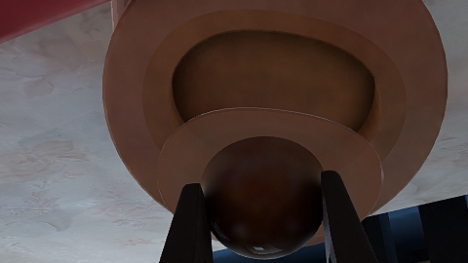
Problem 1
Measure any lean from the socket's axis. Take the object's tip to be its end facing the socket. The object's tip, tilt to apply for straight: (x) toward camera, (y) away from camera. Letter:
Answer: y
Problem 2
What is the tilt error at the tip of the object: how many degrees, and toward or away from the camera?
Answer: 6.0° toward the camera
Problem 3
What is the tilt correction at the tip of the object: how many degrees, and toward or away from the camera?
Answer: 6.0° away from the camera
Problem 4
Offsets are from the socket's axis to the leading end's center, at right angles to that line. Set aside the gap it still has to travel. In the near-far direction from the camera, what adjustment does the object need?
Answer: Move it nearer the camera.
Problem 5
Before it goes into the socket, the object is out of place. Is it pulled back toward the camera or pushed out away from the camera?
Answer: Pushed out
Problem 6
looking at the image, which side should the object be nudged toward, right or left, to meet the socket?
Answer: right
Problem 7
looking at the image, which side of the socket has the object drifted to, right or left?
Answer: left
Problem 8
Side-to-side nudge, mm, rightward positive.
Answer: 2 mm
